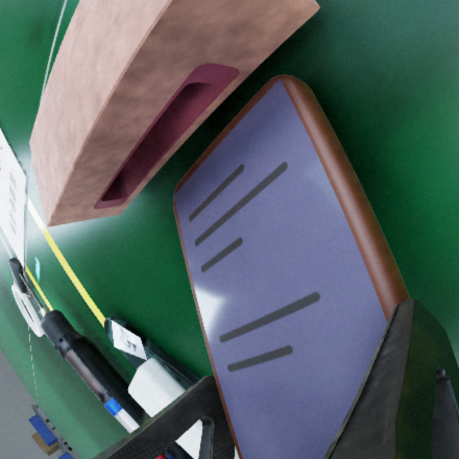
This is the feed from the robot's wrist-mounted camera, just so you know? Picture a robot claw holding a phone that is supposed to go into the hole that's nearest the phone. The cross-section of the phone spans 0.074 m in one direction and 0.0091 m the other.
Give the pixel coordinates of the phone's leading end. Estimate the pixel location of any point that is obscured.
(225, 137)

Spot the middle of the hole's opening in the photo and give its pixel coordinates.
(148, 153)

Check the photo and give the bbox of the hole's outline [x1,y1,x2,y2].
[99, 81, 224, 202]

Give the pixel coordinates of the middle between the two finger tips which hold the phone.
(295, 362)

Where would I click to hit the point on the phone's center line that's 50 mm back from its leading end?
(266, 267)

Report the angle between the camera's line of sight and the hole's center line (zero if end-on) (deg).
64 degrees

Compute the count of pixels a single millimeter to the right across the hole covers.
2.7

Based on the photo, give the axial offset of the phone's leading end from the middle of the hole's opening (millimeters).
6 mm

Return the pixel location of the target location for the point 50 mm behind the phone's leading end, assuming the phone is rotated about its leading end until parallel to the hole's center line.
(282, 267)

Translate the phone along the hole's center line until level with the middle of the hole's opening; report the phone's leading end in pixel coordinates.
(218, 123)

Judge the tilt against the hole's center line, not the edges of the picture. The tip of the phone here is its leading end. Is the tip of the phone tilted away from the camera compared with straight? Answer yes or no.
yes

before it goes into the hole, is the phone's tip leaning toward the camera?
no

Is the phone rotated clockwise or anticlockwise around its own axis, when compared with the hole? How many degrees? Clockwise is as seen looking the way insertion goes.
Clockwise, 1 degree

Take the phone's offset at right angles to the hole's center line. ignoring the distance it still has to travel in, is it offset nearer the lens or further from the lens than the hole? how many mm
nearer the lens, 1 mm

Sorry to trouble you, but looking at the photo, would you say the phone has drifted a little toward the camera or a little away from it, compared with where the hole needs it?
toward

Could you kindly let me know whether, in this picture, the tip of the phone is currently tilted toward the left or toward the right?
The tip is tilted toward the right.

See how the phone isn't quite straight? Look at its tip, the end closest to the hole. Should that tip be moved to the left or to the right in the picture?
Left

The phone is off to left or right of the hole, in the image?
Right

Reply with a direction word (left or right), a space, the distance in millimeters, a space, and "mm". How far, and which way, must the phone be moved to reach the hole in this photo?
left 28 mm
